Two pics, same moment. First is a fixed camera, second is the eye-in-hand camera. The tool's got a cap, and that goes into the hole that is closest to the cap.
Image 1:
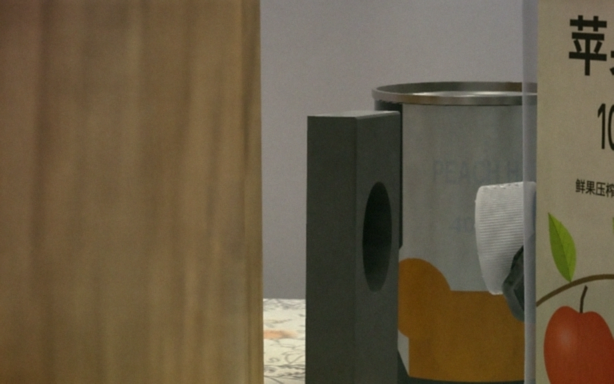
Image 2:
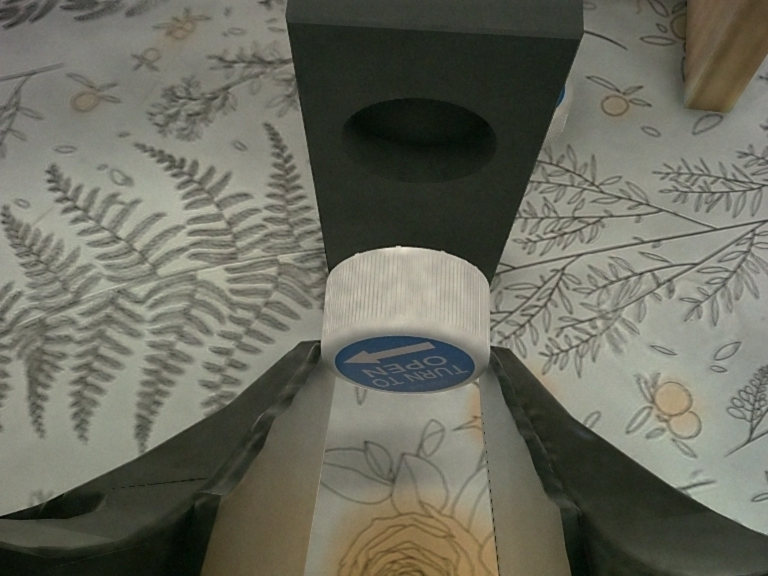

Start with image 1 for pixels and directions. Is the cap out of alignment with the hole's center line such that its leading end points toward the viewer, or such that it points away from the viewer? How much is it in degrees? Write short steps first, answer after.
If it were straight, the cap would be seen about 78° from end-on
It's seen about 78° from end-on
Its tail end leans 78 - 78 = 0°
=> 0°

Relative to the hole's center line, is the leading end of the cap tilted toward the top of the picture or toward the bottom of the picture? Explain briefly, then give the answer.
Leading end at (486, 240)
10 mm back along its center line: (522, 236)
If it were straight, that would be at (522, 241)
The difference has a component of 5.2 px toward the top of the picture
At about 3.64 px/mm, that's 5.2 / 3.64 = 1.4 mm
Its tail end leans asin(1.4 / 10) = 8° that way, so its leading end points toward the bottom of the picture
=> Down

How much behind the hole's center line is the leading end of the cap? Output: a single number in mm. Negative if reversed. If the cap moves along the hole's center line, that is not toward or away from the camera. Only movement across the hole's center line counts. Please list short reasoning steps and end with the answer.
Image 1: leading end at (486, 240), hole at (377, 237)
Image 2: leading end at (407, 289), hole at (418, 144)
Let g be the gap along the axis, d the offset away from image 1's camera, and s the offset downward in image 1
s ≈ -0.3 mm
In image 1 it looks 30.2 mm out along the axis: 0.97 g + 0.26 d = 30.2
In image 2 it looks -0.3 mm across the axis (right is positive): 0.99 d - 0.11 s = -0.3
Solving: g = 31.2 mm, d = -0.3 mm
=> -0.3
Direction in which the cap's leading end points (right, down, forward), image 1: [-0.95, 0.11, 0.28]
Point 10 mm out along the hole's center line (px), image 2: (415, 188)
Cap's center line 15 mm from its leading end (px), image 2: (404, 363)
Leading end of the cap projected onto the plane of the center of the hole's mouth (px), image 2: (416, 143)
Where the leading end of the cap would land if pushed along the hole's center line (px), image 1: (377, 236)
